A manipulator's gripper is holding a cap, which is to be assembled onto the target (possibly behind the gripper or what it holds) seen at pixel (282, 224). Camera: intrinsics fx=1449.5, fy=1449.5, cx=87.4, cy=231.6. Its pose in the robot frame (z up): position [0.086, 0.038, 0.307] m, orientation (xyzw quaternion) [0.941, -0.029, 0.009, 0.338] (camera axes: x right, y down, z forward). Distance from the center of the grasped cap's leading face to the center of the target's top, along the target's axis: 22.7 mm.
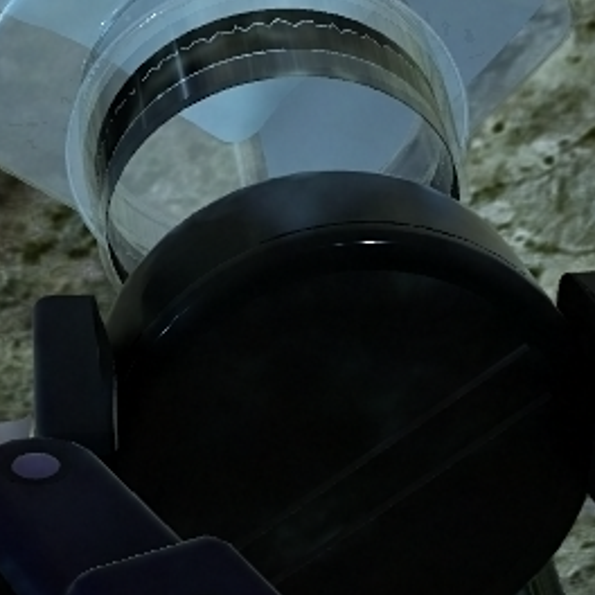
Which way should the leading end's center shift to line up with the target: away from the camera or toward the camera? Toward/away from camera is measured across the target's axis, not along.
Toward
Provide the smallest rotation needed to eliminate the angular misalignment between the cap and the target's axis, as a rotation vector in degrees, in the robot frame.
[17, -1, 0]
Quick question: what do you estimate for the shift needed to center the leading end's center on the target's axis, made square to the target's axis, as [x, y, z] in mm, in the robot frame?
[-1.5, 5.8, 0.0]
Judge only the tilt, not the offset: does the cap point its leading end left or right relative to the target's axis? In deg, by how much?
Left, 4°
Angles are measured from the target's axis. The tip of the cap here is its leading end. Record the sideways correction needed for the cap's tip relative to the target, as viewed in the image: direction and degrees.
Right, 4°
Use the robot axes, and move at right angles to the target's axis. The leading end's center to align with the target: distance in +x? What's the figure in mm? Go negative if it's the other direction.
-1.5
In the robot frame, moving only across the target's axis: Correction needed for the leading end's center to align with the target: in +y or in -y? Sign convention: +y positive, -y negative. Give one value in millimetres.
5.8
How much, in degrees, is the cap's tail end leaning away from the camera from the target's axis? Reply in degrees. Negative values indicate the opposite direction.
-16
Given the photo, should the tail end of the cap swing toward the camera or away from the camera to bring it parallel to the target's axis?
Away
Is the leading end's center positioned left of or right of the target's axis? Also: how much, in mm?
Right, 0.3 mm
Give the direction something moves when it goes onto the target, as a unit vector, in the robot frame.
[0.00, 0.00, -1.00]
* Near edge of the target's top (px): (248, 71)
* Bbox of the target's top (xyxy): [94, 64, 470, 359]
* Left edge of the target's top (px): (99, 264)
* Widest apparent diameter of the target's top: 379 px
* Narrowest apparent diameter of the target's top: 287 px
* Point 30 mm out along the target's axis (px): (319, 390)
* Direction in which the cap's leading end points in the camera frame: [-0.04, -0.39, 0.92]
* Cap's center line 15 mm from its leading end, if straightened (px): (340, 475)
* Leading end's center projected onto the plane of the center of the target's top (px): (292, 257)
